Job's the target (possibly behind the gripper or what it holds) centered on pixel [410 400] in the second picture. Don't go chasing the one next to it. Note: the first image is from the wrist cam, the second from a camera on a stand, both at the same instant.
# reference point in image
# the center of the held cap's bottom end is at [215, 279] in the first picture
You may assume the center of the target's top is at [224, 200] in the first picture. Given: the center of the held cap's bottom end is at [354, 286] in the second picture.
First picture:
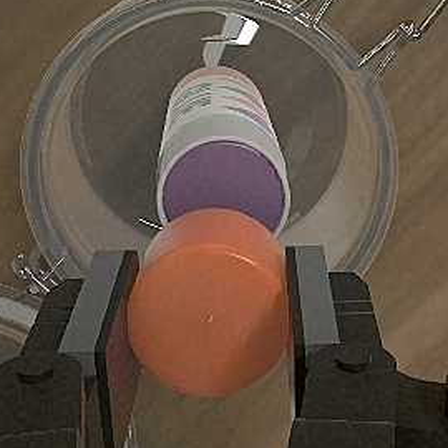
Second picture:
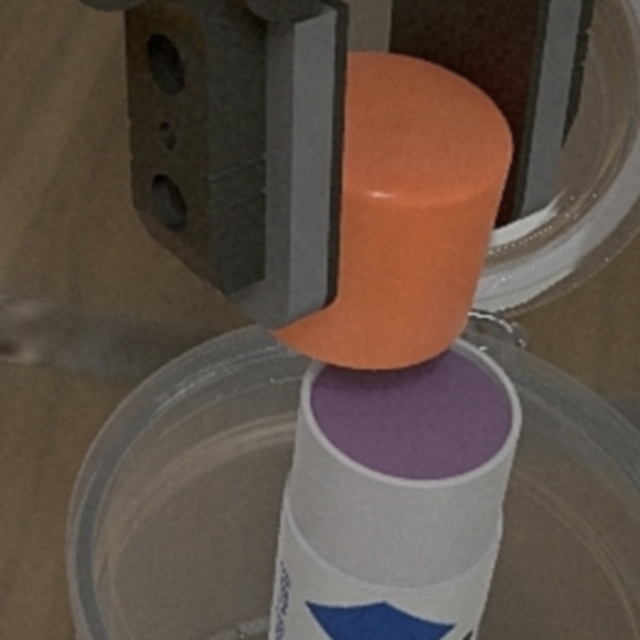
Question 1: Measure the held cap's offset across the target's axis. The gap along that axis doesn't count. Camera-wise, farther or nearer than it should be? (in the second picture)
Farther
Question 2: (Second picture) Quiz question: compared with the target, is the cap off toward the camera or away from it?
Away from it
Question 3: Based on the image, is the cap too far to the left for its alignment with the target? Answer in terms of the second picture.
Yes
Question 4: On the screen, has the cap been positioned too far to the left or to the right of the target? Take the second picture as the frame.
It has been positioned too far to the left.
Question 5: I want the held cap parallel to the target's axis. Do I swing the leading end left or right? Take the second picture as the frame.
right
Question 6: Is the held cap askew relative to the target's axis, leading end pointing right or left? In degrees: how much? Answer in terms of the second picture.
4 deg left
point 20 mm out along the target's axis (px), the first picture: [226, 230]
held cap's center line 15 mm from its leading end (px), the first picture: [211, 304]
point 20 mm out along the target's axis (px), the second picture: [432, 272]
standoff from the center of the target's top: 6.3 mm
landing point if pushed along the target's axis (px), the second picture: [349, 324]
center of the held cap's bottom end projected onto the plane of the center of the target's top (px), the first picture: [215, 268]
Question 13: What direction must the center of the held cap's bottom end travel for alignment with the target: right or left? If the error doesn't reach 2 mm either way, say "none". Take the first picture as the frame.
right
